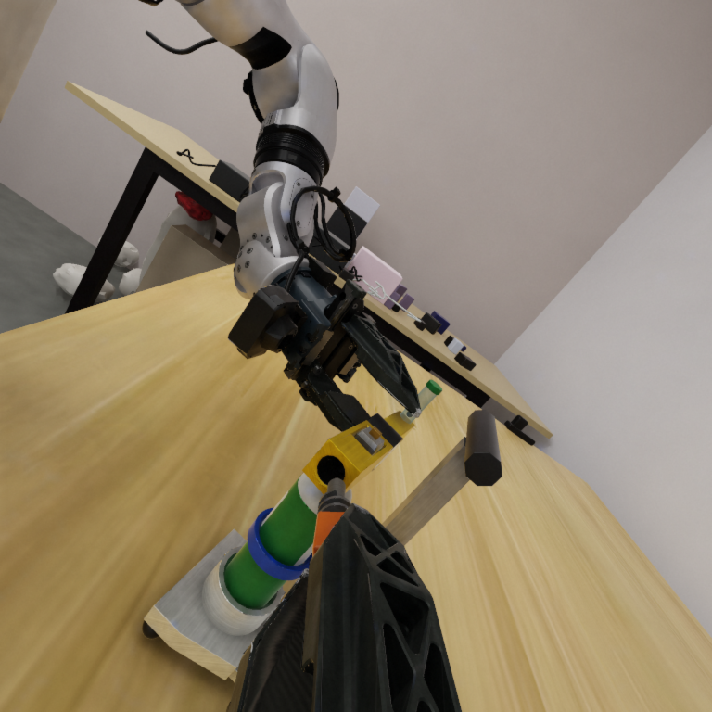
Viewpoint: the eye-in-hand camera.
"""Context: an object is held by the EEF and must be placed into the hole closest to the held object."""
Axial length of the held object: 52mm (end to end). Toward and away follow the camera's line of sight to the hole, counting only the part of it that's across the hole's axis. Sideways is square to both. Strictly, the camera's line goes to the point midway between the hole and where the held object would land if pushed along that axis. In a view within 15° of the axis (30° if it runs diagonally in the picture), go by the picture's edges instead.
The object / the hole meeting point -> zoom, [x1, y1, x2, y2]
[260, 410, 390, 540]
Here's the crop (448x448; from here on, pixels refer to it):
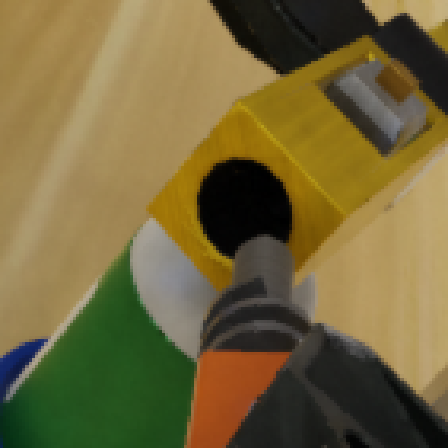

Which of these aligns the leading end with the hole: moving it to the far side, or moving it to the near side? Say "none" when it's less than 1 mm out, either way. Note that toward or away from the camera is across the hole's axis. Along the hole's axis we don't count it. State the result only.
Far side

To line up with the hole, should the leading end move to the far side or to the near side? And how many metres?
Far side, 0.0030 m

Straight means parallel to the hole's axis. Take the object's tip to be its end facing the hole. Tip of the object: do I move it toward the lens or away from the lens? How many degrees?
Toward the lens, 11.5°

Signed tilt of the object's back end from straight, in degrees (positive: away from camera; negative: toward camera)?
-11.5°

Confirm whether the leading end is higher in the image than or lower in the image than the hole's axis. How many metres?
Lower, 0.0044 m

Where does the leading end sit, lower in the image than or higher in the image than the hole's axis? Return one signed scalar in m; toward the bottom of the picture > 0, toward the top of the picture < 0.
0.0044

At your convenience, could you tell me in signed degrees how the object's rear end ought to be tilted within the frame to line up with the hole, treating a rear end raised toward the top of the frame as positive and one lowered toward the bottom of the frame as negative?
+24.8°

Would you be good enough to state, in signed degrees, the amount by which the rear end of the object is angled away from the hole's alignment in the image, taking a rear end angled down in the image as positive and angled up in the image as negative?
+24.8°
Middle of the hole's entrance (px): (243, 212)
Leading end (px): (265, 242)
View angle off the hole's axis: 33.0 degrees
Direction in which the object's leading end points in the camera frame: [0.00, -0.27, 0.96]
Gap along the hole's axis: 0.0039 m
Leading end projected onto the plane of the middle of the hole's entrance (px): (280, 232)
